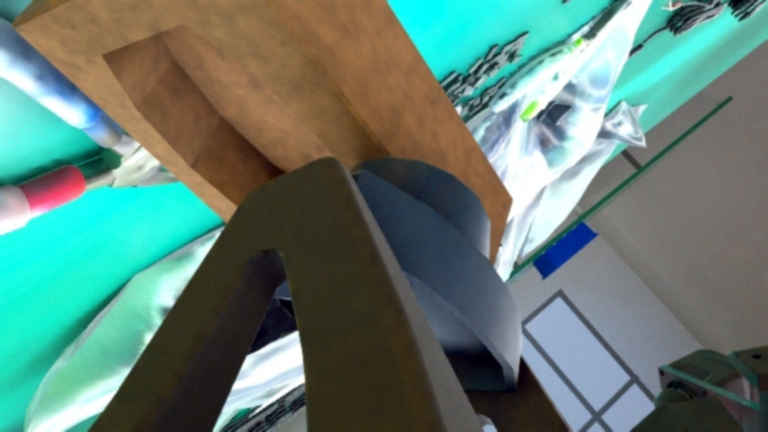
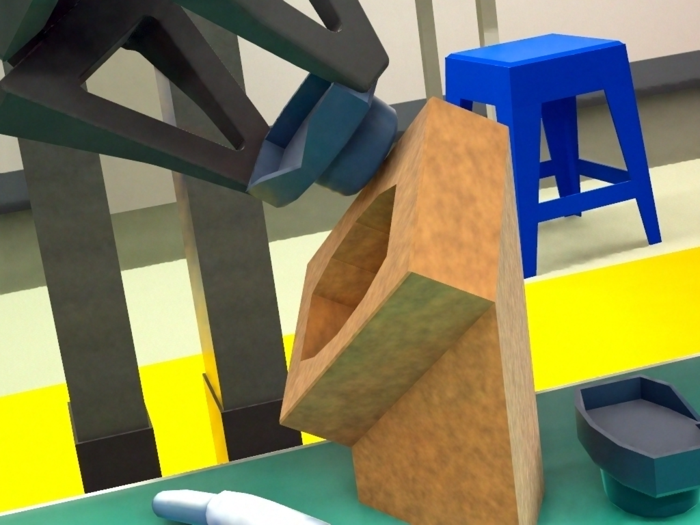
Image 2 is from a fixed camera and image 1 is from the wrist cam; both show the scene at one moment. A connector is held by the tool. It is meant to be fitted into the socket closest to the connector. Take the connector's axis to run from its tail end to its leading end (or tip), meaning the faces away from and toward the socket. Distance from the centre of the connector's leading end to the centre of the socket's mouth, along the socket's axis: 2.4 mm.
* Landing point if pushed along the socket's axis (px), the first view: (421, 191)
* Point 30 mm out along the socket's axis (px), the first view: (170, 296)
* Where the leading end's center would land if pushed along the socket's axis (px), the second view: (381, 159)
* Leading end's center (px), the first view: (417, 202)
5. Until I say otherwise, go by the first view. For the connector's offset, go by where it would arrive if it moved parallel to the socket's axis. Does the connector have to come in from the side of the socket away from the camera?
No
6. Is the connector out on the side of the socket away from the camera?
No
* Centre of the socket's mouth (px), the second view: (346, 276)
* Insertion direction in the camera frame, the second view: [0.91, 0.33, 0.25]
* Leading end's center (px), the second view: (373, 156)
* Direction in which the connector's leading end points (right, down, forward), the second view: [0.86, 0.44, 0.27]
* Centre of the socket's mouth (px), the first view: (251, 156)
